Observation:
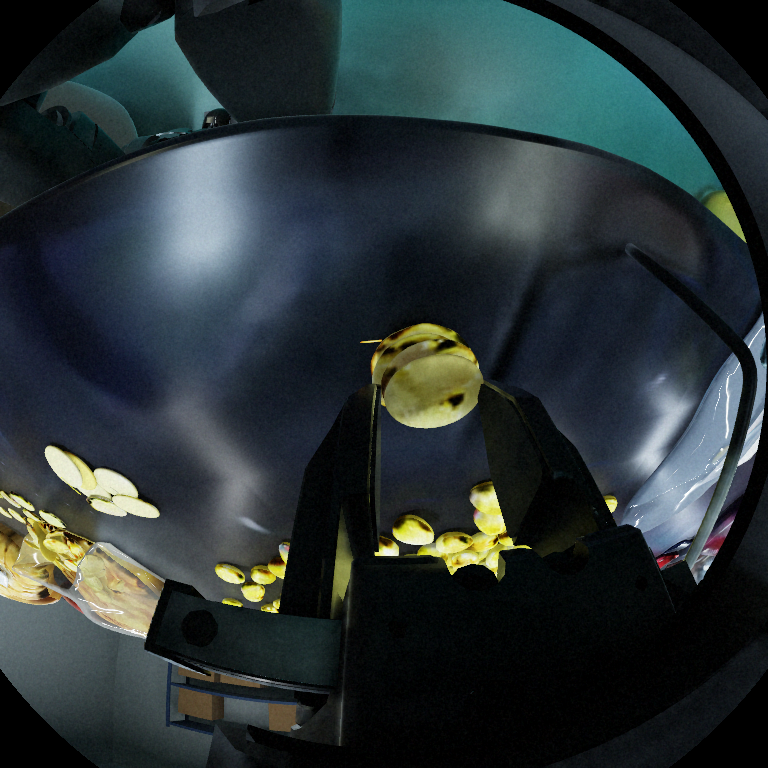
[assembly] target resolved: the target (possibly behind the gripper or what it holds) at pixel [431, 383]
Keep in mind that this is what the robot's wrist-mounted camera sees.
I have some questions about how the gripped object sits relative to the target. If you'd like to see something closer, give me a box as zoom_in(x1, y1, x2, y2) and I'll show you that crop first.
zoom_in(360, 290, 530, 460)
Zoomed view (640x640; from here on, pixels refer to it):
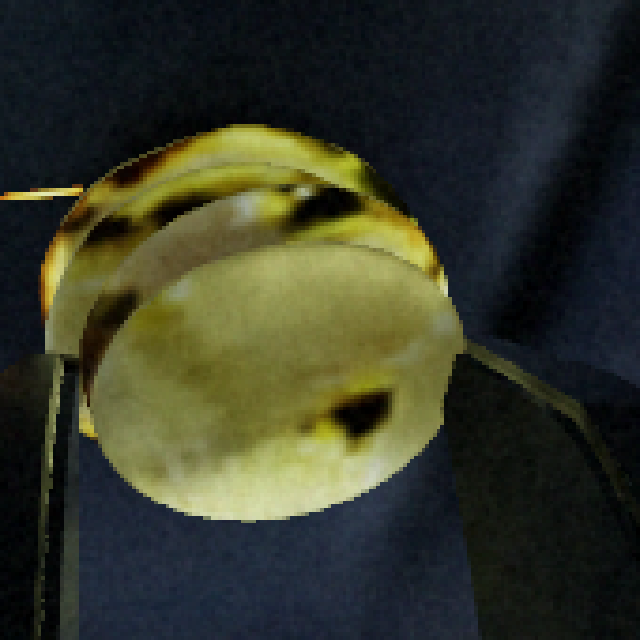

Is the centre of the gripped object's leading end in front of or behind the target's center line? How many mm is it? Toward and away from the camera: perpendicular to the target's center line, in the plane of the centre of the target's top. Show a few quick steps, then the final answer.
Leading end at (277, 377), target at (268, 353)
Gap along the axis ≈ 2.8 mm
Pushed straight on, it lands at (270, 356)
Its miss has a component of 3.6 px away from the viewer
Scale that way ≈ 8.35 px/mm
Offset = 3.6 / 8.35 = 0.4 mm
Answer: 0.4 mm behind

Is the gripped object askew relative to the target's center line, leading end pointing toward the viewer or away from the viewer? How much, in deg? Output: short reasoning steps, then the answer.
Leading end at (277, 377)
10 mm back along its center line: (302, 464)
If it were straight, that would be at (303, 458)
The difference has a component of 5.6 px away from the viewer
At about 8.29 px/mm, that's 5.6 / 8.29 = 0.7 mm
Its back end leans asin(0.7 / 10) = 4° that way, so its leading end points toward the viewer
Answer: 4 degrees toward

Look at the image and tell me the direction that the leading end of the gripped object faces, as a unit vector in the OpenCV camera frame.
[-0.10, -0.70, 0.71]

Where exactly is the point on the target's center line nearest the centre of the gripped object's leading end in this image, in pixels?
(275, 374)

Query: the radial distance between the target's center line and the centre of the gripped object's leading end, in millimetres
0.4
